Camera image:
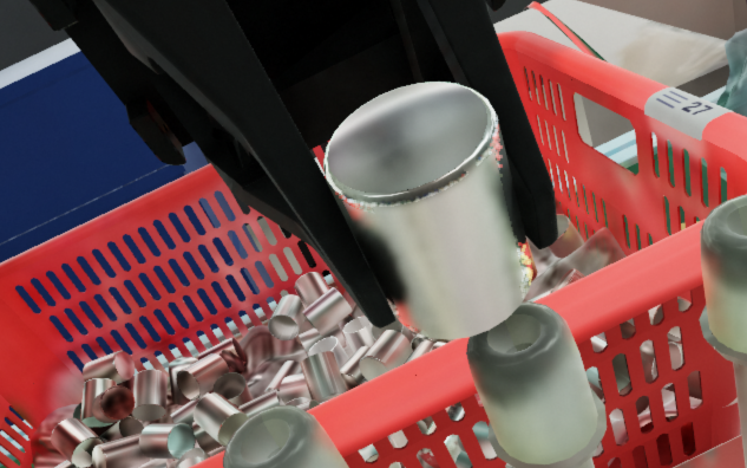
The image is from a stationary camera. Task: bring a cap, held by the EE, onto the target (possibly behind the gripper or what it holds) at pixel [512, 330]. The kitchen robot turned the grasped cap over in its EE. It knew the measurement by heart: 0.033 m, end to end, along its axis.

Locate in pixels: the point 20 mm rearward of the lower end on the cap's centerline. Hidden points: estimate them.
(428, 196)

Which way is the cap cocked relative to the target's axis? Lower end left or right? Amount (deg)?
Left, 1°

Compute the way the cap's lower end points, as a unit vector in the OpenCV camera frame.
[0.30, 0.63, 0.72]

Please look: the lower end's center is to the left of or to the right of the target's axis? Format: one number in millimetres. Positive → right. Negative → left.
-6

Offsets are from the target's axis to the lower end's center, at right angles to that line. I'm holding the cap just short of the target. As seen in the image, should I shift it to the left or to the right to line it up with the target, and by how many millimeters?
To the right, 6 mm

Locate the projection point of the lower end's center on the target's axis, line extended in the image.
(489, 265)

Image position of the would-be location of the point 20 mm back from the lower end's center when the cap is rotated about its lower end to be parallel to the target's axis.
(419, 180)

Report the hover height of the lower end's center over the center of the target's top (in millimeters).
15 mm

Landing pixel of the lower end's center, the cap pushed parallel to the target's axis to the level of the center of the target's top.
(484, 341)

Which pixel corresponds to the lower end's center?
(458, 278)

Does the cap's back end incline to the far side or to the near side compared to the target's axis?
Near side
